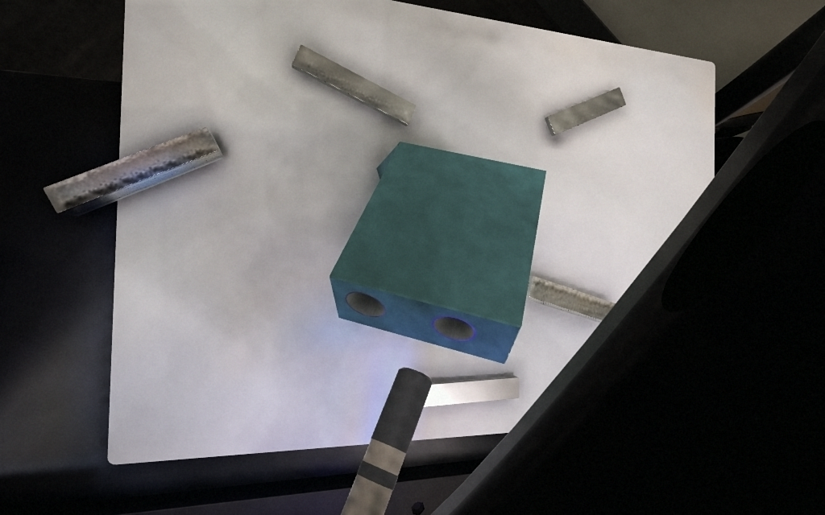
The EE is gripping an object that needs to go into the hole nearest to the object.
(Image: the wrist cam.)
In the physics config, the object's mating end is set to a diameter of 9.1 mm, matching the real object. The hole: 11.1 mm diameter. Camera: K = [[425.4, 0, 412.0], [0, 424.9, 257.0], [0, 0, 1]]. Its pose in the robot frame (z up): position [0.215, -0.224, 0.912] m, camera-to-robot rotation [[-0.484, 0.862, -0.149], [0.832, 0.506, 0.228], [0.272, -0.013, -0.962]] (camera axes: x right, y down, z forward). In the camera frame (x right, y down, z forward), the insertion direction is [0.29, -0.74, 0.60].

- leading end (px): (416, 374)
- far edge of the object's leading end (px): (415, 377)
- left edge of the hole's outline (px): (433, 322)
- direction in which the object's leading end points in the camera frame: [0.37, -0.82, 0.43]
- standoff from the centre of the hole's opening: 14.7 mm
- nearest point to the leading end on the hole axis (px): (440, 378)
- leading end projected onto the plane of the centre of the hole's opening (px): (431, 325)
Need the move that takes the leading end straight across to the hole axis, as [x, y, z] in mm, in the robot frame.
[-2.0, 4.8, 3.6]
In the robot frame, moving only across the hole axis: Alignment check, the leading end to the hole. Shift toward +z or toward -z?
+z
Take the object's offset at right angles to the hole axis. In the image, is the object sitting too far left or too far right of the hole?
Left
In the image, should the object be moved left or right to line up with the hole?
Right
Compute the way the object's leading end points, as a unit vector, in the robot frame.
[-0.95, -0.01, -0.31]
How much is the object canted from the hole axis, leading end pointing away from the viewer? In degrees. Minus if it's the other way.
-11
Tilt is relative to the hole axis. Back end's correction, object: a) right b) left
a
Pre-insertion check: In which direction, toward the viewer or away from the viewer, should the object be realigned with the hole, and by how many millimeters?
Toward the viewer, 1.8 mm
